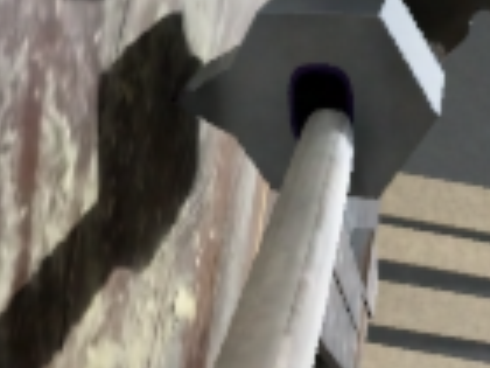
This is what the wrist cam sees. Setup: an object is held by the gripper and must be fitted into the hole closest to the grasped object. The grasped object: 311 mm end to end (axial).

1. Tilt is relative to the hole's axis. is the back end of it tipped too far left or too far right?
right
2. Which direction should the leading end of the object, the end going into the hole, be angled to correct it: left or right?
right
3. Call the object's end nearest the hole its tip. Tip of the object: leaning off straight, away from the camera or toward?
Away
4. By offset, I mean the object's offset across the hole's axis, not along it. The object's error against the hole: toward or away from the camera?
Away
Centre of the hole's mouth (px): [320, 109]
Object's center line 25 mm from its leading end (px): [320, 175]
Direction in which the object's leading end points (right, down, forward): [0.19, -0.57, 0.80]
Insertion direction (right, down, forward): [0.25, -0.58, 0.77]
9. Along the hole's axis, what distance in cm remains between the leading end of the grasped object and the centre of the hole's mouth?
Can't tell exactly from this far: probably 0.00 to 1.90 cm. A closer look would settle it.
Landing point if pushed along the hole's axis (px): [330, 138]
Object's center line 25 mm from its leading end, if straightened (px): [314, 176]
